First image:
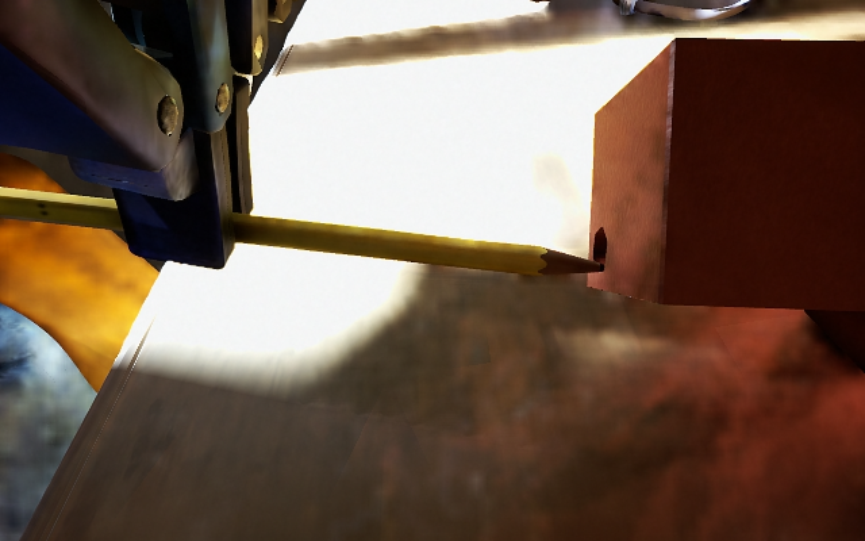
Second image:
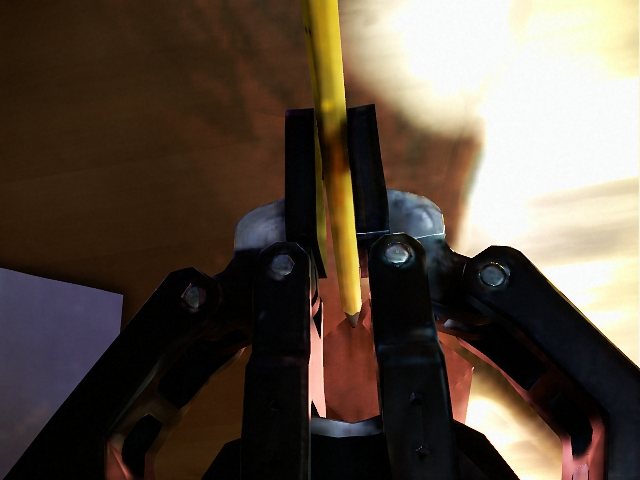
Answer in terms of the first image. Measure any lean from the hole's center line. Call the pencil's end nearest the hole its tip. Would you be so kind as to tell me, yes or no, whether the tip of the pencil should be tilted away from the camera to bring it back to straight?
No
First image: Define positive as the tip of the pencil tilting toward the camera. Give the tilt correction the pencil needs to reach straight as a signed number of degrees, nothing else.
2
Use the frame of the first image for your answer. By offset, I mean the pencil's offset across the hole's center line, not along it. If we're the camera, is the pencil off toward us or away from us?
toward us
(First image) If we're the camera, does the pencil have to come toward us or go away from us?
away from us
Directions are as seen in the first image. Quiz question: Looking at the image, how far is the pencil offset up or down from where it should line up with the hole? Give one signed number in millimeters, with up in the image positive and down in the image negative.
-5 mm
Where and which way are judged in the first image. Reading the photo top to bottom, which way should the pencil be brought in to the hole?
Toward the top
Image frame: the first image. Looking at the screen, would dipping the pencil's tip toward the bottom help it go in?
No
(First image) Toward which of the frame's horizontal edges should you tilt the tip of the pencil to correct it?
Toward the top edge
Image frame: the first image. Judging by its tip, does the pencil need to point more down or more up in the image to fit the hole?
up
